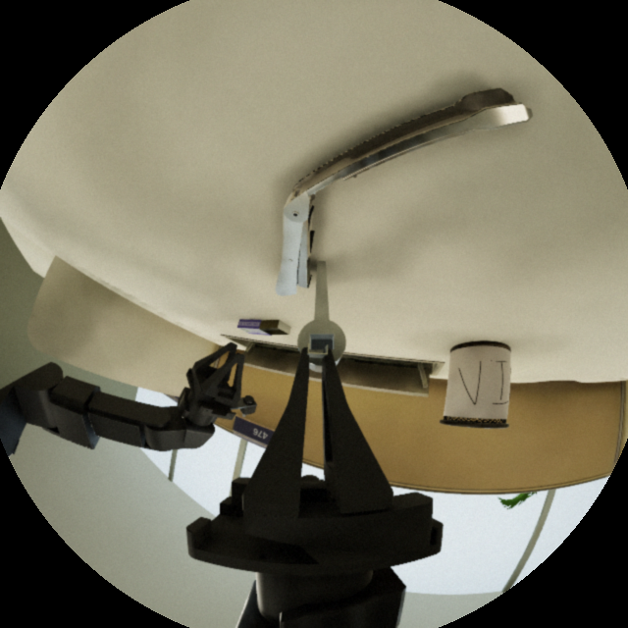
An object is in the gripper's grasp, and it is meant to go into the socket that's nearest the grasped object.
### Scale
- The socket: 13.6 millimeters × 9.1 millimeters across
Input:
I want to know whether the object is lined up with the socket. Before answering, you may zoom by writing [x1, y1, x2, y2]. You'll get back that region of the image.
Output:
[270, 300, 370, 400]
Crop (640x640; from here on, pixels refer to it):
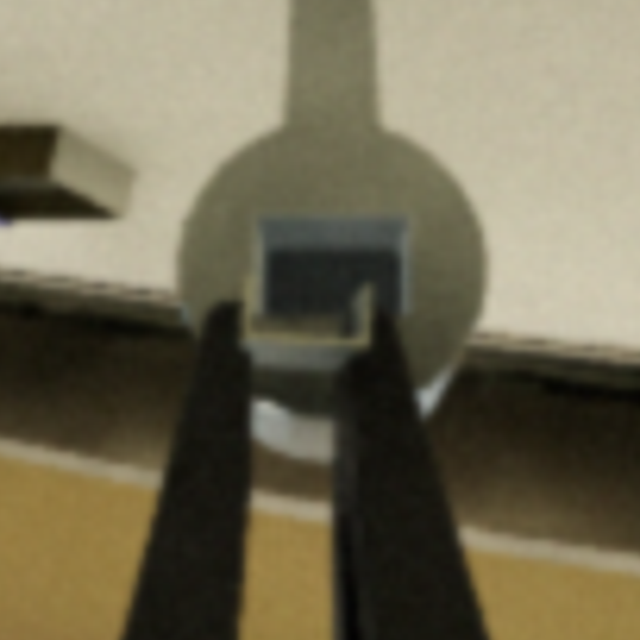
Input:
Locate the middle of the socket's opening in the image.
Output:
[332, 265]
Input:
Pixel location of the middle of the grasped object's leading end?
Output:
[292, 342]
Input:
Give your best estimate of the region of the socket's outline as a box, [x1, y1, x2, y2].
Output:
[255, 216, 409, 315]
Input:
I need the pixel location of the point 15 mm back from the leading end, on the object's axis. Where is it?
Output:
[300, 325]
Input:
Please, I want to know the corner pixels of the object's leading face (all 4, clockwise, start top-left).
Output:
[242, 313], [344, 319], [341, 370], [239, 364]
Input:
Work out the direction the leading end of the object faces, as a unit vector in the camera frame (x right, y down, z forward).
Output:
[-0.04, 0.25, 0.97]
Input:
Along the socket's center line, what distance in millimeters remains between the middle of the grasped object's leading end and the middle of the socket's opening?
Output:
Can't tell exactly from nearly end-on: about 0 to 7 mm. A look from the side would help.
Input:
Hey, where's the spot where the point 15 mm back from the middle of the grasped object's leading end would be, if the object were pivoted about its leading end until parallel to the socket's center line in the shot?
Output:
[289, 307]
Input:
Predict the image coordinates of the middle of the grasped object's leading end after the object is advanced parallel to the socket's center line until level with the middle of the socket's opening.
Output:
[292, 343]
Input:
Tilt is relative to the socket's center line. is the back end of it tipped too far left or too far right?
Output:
right
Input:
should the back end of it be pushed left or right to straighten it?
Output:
left
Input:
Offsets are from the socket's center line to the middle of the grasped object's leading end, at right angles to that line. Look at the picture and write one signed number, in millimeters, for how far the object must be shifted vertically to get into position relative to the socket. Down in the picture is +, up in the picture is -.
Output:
-7.1 mm
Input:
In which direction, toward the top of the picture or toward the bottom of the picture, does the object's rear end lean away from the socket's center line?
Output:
down
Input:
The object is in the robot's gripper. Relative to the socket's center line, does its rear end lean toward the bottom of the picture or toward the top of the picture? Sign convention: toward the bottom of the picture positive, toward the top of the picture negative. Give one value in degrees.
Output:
5
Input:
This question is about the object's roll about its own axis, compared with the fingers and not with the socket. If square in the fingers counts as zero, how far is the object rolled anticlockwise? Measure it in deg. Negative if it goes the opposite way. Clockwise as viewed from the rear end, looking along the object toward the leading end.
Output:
-2
